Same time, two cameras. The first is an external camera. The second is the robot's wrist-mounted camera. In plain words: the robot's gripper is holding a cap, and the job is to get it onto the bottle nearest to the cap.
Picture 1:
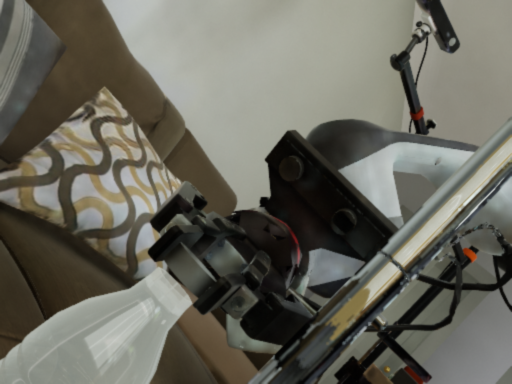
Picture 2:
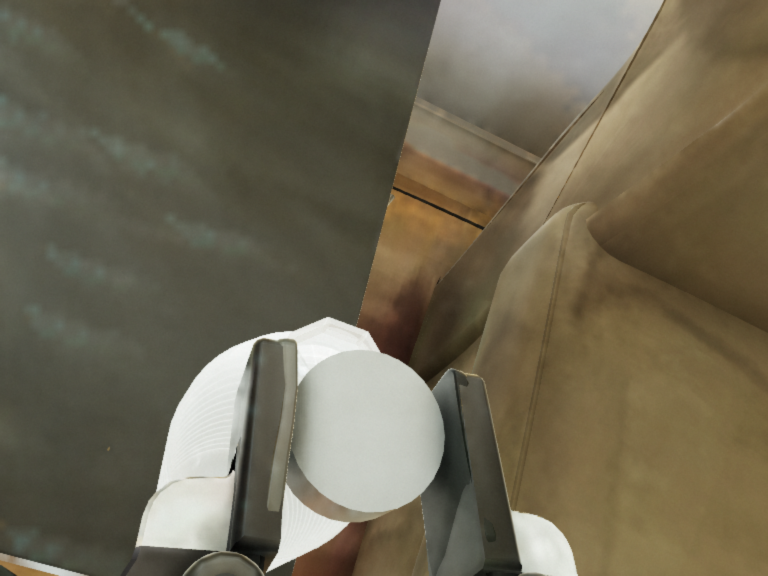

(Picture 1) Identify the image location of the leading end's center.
[182, 278]

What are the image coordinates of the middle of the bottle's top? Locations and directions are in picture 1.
[175, 285]

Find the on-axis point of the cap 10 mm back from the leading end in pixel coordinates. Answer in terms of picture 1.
[196, 265]

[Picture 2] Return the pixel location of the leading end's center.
[350, 442]

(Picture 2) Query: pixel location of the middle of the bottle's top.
[335, 370]

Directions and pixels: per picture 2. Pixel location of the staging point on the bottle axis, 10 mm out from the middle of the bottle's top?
[349, 352]

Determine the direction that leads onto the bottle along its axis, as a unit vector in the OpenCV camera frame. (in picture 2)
[-0.34, 0.46, 0.82]

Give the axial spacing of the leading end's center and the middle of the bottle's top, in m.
0.003 m

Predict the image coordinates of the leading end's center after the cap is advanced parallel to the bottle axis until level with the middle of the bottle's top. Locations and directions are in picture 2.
[346, 446]

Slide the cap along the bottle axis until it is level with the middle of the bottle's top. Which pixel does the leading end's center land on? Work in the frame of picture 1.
[178, 281]

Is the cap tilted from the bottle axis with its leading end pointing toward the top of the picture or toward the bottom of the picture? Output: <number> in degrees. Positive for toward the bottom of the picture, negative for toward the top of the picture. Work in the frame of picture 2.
-1

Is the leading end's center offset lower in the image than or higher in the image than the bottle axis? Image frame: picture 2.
Lower

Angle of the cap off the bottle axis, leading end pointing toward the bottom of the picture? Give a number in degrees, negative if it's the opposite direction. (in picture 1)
0

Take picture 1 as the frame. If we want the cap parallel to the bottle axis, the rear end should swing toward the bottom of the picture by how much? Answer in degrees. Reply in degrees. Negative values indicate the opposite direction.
0
